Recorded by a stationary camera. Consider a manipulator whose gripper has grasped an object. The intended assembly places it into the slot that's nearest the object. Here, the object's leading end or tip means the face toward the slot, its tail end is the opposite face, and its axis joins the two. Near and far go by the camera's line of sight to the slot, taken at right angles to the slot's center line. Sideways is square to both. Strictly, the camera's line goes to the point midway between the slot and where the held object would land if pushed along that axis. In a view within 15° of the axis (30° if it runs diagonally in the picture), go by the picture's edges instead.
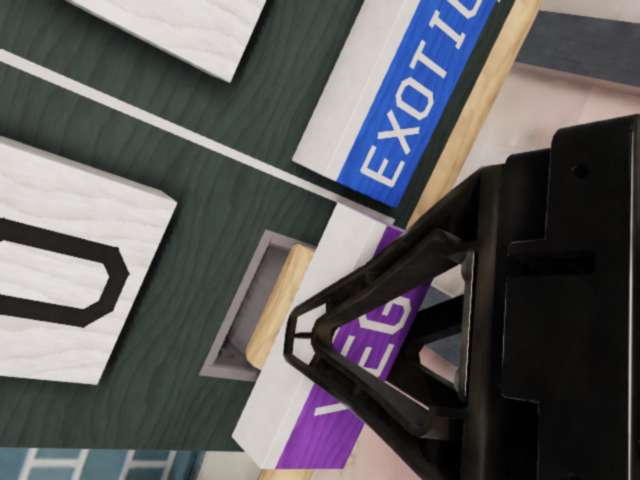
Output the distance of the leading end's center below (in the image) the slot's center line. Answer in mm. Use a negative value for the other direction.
-6.2

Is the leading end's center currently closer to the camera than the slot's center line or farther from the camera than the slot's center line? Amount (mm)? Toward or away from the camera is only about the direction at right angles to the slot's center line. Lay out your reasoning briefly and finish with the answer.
Leading end at (286, 302), slot at (265, 310)
Gap along the axis ≈ 2.2 mm
Pushed straight in, it lands at (282, 299)
Its miss has a component of 6.5 px farther from the camera
Scale that way ≈ 2.21 px/mm
Offset = 6.5 / 2.21 = 2.9 mm
Final answer: 2.9 mm farther

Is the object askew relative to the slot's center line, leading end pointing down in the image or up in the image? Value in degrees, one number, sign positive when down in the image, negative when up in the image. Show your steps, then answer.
Leading end at (286, 302)
30 mm back along its center line: (344, 345)
If it were straight, that would be at (345, 346)
The difference has a component of 1.1 px up in the image
At about 3.48 px/mm, that's 1.1 / 3.48 = 0.3 mm
Its tail end leans asin(0.3 / 30) = 1° that way, so its leading end points down in the image
Final answer: 1

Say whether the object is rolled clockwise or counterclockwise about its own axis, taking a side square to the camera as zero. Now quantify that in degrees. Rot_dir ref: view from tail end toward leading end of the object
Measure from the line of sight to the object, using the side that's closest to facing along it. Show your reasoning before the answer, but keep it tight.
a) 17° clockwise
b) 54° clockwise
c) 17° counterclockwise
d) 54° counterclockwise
Across its leading end, its midline runs from (262, 355) to (310, 248)
Square to the camera, that would run from (250, 350) to (321, 254)
So it's rolled about 17° counterclockwise
Final answer: c

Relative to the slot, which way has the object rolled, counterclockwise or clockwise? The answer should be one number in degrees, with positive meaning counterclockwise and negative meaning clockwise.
0
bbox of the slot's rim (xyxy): [213, 244, 314, 371]
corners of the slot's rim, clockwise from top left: (269, 244), (314, 258), (261, 371), (213, 365)
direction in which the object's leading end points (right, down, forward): [-0.60, -0.35, 0.72]
